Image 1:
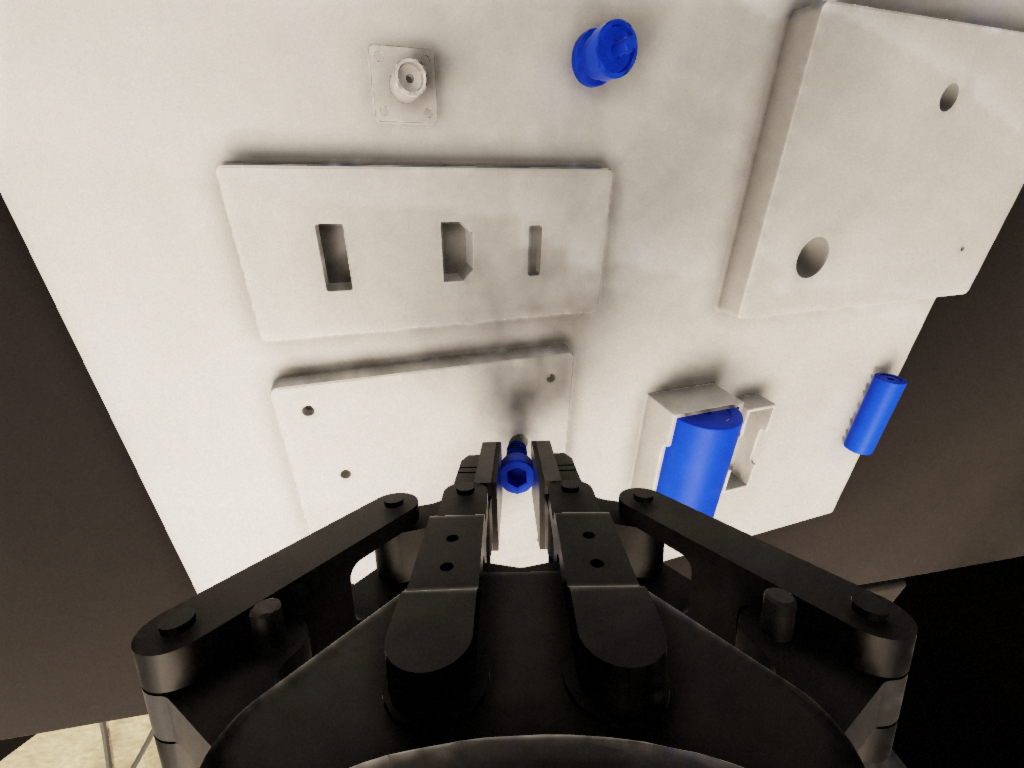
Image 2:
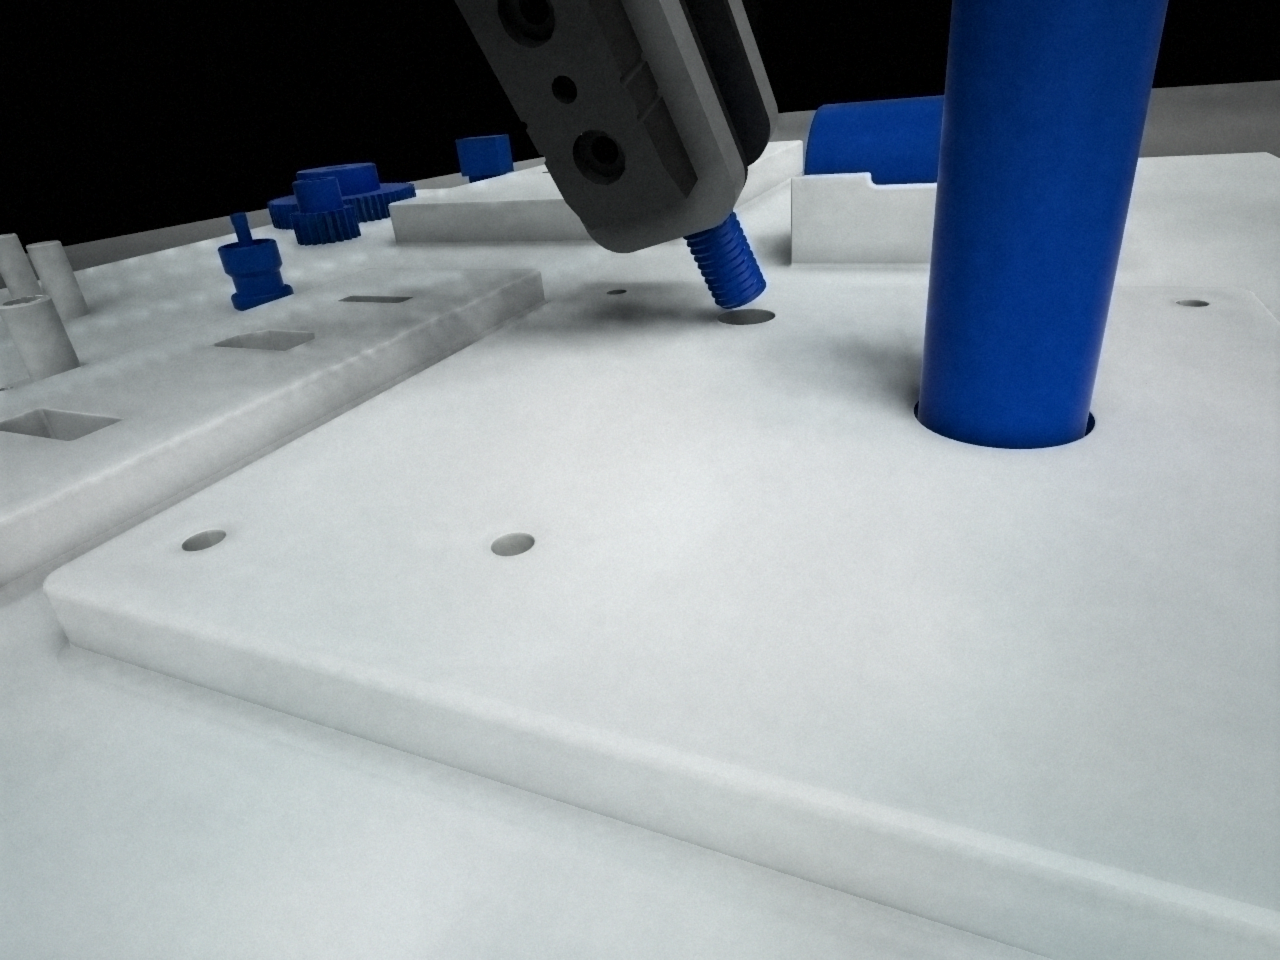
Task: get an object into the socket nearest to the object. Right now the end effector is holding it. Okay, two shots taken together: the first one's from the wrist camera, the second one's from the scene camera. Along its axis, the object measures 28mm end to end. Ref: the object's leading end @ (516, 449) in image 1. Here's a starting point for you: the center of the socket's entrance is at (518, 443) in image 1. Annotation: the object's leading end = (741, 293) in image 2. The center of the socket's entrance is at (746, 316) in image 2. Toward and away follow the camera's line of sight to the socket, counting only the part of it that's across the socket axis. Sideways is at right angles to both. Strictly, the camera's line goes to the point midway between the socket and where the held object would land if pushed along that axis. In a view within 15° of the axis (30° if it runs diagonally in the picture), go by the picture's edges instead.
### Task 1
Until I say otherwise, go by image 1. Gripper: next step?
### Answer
Swing the object's back end 9° right and 23° to the far side, pivoting on its leading end. Shift the object 2.1 mm right and 1.0 mm to the far side. Then slide it straight in.
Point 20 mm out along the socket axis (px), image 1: (535, 472)
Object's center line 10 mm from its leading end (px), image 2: (714, 237)
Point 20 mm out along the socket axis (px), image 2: (742, 182)
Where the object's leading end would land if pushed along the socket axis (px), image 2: (741, 320)
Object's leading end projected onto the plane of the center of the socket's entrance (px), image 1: (513, 444)

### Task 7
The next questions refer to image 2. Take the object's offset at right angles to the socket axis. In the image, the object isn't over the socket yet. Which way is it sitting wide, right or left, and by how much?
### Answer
Left, 0.7 mm
